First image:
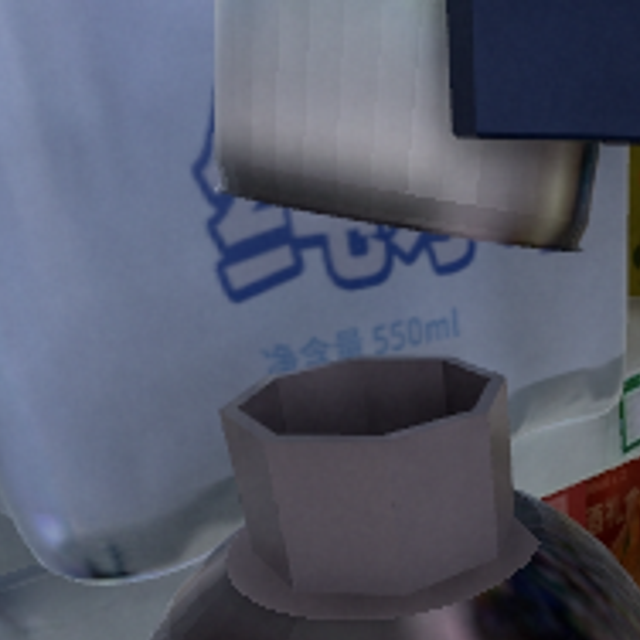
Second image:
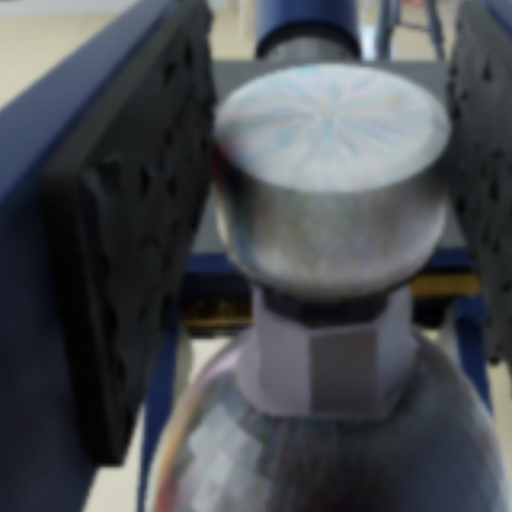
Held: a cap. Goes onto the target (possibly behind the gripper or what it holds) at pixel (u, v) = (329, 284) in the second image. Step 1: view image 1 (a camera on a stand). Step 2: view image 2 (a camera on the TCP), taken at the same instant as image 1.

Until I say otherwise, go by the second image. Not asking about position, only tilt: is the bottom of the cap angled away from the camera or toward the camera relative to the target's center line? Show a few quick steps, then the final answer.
Bottom at x=331, y=221
10 mm back along its center line: x=331, y=166
If it were straight, that would be at x=331, y=158
The difference has a component of 6.2 px toward the camera
At about 2.88 px/mm, that's 6.2 / 2.88 = 2.2 mm
Its upper end leans asin(2.2 / 10) = 13° that way, so its bottom points away from the camera
So: away
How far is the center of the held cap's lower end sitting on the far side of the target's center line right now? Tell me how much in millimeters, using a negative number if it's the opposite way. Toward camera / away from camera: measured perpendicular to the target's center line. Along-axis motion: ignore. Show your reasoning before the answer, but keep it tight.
The second image: bottom at x=331, y=221, target at x=329, y=284
The first image: bottom at x=408, y=220, target at x=368, y=391
Let g be the gap along the axis, d the offset away from the second image's camera, and s the offset to the right in the second image
s ≈ 0.2 mm
In the second image it looks 8.9 mm out along the axis: 0.83 g + 0.56 d = 8.9
In the first image it looks 5.6 mm across the axis (right is positive): -0.96 d - 0.28 s = 5.6
Solving: g = 14.7 mm, d = -5.9 mm
So: -5.9
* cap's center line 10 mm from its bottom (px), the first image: x=418, y=95
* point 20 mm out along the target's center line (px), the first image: x=334, y=158
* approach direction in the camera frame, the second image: [-0.02, 0.92, 0.39]
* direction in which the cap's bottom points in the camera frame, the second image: [-0.02, 0.81, 0.58]
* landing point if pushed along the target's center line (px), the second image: x=330, y=305
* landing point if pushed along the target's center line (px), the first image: x=425, y=380
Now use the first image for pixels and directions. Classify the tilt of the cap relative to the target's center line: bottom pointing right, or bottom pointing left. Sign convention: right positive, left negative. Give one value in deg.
-12
